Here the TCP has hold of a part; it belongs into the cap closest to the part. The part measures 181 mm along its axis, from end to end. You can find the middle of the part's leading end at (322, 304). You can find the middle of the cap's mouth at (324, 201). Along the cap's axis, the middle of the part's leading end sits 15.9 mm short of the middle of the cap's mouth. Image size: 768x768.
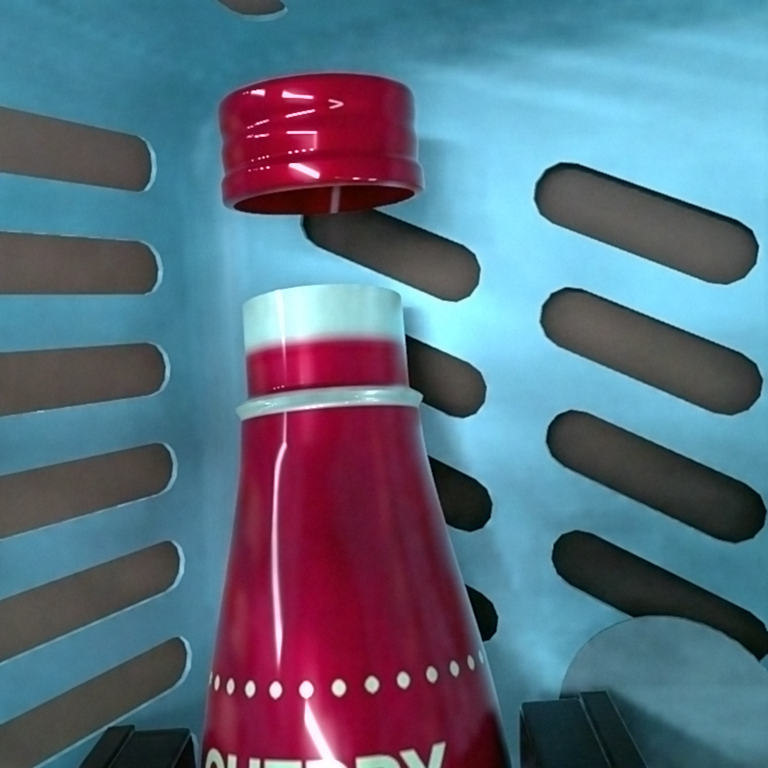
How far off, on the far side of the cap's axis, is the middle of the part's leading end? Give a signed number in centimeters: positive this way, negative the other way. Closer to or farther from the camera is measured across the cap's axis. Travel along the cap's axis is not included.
+1.66

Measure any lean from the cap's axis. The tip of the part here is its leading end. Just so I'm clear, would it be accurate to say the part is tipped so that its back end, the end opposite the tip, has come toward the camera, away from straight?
Yes

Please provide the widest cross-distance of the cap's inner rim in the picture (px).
183 px

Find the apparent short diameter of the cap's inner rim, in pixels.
28 px

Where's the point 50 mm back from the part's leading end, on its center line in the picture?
(342, 585)

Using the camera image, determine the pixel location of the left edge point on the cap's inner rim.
(233, 207)

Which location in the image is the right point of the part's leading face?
(401, 298)

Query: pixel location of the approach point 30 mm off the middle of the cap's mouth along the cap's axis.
(340, 385)

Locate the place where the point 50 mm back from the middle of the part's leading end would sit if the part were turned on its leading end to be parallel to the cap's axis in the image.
(345, 575)

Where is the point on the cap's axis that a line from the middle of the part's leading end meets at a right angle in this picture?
(332, 299)

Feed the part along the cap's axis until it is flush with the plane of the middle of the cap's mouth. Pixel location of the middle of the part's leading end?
(314, 215)
